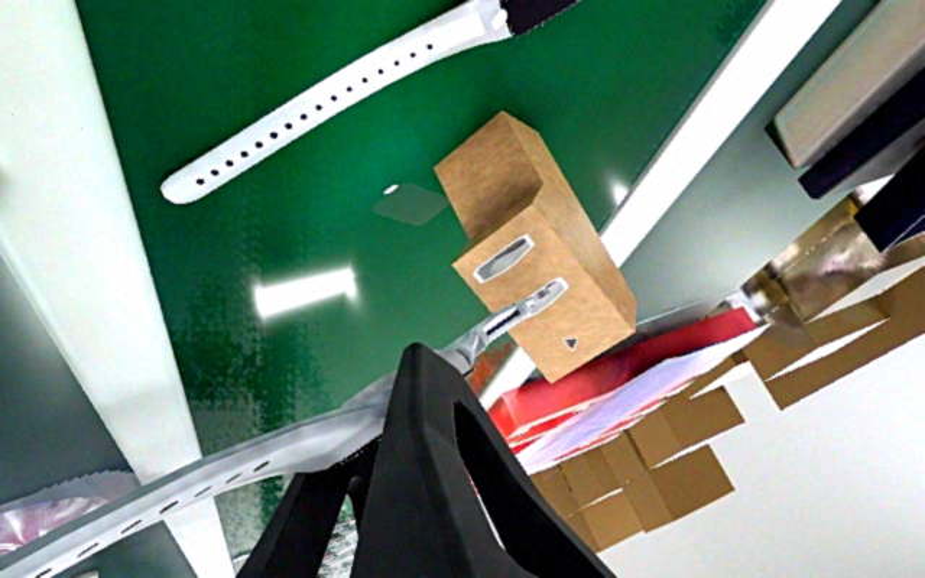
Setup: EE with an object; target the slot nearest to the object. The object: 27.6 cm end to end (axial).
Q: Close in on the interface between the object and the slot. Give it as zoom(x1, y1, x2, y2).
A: zoom(390, 210, 620, 440)
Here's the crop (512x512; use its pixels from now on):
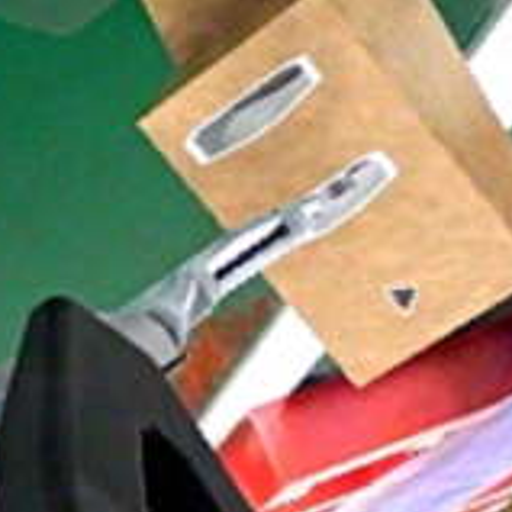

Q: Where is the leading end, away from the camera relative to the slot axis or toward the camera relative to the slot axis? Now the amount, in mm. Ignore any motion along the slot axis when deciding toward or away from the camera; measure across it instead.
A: toward, 1.4 mm

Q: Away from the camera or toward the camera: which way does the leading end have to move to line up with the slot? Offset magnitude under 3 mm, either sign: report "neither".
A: neither

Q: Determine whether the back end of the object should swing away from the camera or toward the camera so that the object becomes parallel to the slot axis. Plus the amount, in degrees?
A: away, 12 degrees

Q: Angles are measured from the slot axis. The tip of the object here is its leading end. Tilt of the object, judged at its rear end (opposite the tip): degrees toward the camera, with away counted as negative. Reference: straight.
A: 12°

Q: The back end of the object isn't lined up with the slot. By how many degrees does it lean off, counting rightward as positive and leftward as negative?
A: -9°

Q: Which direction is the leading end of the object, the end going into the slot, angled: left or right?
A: right
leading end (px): (307, 214)
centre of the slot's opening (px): (329, 205)
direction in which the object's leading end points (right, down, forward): [0.32, -0.12, 0.94]
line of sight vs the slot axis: 24 degrees
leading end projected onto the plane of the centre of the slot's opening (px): (316, 192)
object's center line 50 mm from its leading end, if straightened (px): (250, 354)
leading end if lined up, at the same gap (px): (320, 228)
